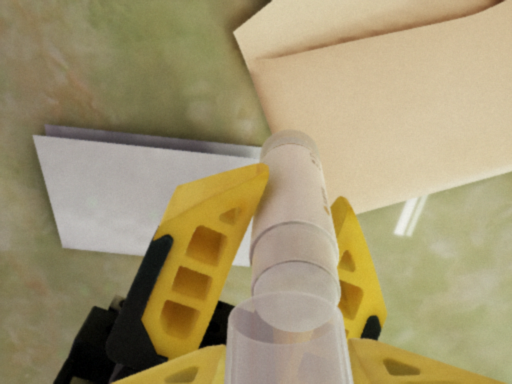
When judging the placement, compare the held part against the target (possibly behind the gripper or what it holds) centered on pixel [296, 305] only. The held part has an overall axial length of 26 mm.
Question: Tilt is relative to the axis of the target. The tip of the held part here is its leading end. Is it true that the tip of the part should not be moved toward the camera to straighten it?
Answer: Yes
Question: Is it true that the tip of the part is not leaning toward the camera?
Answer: No
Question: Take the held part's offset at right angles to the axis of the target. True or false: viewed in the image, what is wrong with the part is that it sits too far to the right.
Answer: False
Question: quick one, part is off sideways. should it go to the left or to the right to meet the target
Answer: to the right
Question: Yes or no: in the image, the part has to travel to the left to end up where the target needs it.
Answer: No
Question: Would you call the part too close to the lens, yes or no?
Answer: Yes
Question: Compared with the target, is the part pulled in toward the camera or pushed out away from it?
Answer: Pulled in
